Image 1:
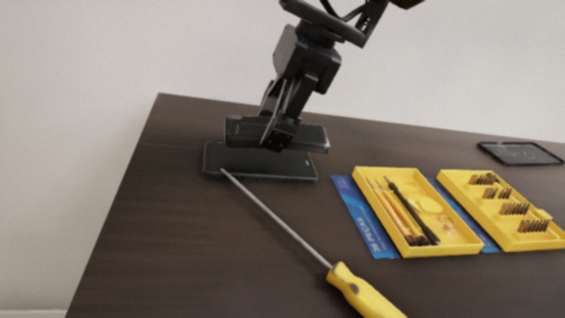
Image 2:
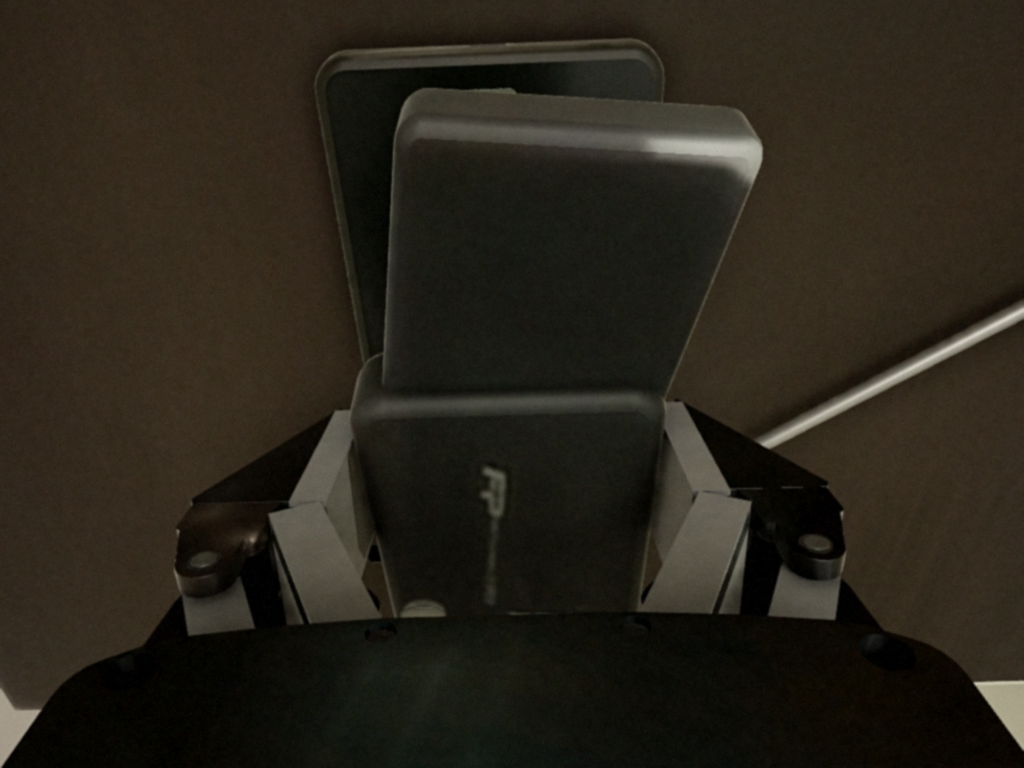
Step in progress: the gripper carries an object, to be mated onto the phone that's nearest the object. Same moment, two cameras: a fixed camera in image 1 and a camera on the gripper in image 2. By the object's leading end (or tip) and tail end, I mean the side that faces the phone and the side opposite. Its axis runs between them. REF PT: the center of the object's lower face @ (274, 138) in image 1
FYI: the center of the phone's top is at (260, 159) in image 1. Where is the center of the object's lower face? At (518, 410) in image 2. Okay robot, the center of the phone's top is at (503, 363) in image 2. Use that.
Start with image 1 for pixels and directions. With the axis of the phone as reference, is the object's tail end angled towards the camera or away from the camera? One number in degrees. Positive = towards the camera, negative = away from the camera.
0
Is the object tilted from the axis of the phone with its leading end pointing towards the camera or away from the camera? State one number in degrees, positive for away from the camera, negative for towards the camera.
0
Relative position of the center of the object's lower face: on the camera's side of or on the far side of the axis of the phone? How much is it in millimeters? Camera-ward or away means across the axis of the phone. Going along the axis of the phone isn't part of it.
0.5 mm to the camera's side
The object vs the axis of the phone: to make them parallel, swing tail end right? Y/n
yes
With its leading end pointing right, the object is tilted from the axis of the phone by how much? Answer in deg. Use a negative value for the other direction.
+5
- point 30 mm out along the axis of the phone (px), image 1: (264, 140)
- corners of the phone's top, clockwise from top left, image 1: (205, 140), (307, 149), (319, 179), (203, 171)
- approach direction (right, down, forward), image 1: [-0.19, 0.82, 0.54]
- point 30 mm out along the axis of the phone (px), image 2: (504, 439)
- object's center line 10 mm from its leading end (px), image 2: (519, 444)
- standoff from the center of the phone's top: 35.8 mm
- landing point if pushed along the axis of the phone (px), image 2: (514, 320)
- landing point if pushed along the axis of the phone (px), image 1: (270, 161)
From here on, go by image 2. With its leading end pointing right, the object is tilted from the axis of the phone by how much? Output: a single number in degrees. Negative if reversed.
+1
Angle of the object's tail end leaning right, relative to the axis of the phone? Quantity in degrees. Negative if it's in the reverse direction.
-1
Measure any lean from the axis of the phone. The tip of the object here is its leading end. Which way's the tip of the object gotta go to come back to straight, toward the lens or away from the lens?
Away
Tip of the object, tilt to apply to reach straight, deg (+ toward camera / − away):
-5°
